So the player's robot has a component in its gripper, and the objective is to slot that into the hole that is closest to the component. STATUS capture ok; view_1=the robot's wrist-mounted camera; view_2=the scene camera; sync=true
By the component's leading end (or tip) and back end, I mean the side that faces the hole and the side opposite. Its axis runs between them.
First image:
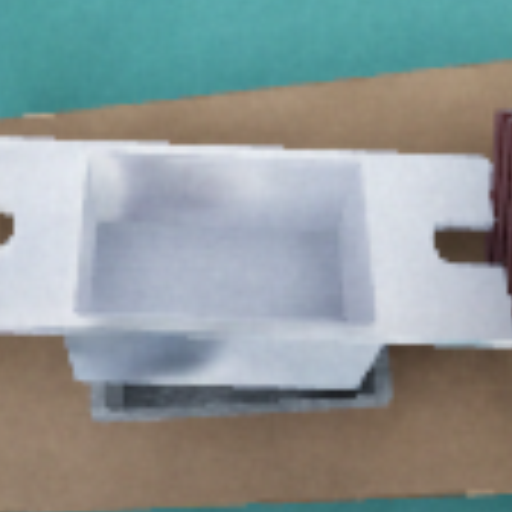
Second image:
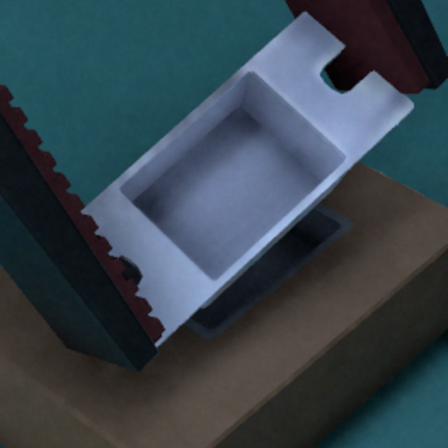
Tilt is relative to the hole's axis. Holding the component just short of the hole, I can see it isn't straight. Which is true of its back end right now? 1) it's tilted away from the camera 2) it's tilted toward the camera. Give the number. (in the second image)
2
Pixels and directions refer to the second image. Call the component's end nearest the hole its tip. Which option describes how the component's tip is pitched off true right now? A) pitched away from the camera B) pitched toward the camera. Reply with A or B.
A
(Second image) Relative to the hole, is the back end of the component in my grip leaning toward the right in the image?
Yes
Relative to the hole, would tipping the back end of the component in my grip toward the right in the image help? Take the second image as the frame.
No
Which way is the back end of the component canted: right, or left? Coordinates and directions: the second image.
It's canted right.
